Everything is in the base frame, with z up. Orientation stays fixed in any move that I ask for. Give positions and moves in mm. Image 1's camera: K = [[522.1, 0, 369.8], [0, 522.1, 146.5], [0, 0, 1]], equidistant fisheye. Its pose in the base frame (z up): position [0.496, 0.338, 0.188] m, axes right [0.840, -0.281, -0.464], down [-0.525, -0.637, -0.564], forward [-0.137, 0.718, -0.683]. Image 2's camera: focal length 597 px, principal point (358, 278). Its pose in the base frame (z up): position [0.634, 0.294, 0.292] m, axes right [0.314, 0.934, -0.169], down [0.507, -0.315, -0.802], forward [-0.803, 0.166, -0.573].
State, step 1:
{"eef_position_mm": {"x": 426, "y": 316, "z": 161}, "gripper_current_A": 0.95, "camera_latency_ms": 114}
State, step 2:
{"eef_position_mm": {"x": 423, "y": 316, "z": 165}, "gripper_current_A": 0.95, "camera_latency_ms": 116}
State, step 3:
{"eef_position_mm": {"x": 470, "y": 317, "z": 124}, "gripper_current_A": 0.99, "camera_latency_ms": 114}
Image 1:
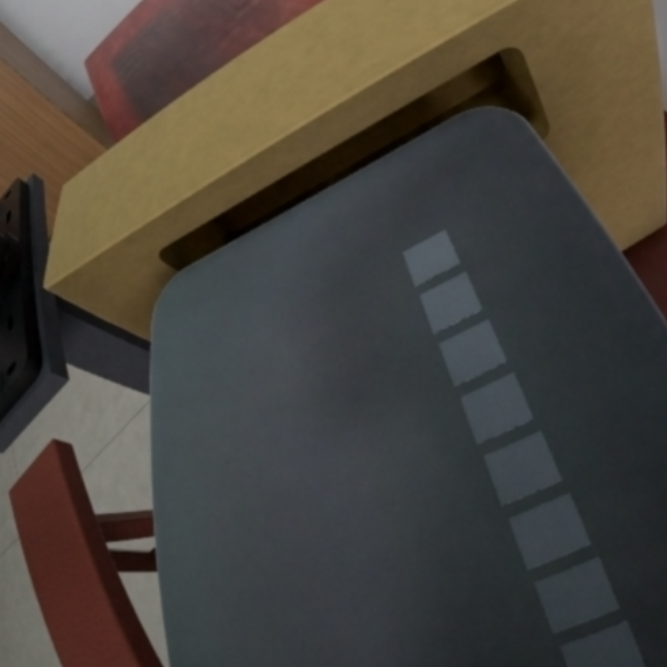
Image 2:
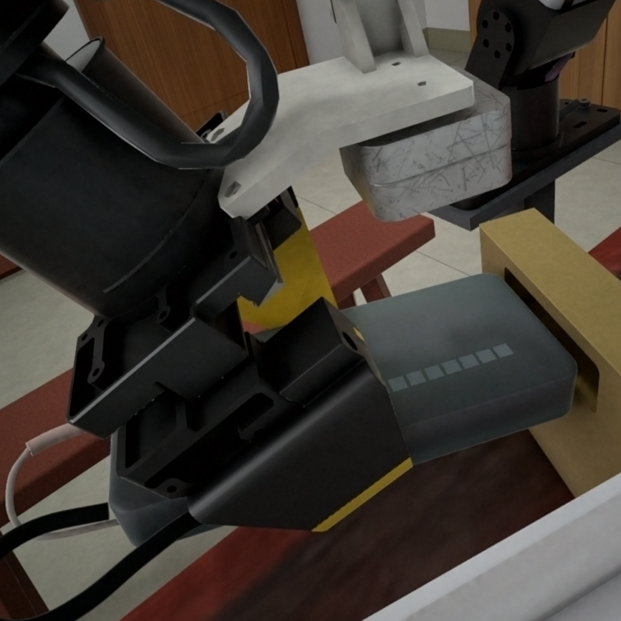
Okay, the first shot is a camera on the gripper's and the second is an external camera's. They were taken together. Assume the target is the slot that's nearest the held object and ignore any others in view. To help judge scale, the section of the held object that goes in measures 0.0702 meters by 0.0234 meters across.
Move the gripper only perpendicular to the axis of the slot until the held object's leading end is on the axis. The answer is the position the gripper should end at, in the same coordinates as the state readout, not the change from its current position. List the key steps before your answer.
Now at {"x": 470, "y": 317, "z": 124}
Move by {"x": 5, "y": 0, "z": 3}
x: 470 + 5 = 475
y: 317 + 0 = 317
z: 124 + 3 = 127
Answer: {"x": 475, "y": 317, "z": 127}
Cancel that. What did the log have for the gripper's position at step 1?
{"x": 426, "y": 316, "z": 161}
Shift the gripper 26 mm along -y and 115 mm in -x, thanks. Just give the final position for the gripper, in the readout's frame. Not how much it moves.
{"x": 355, "y": 291, "z": 124}
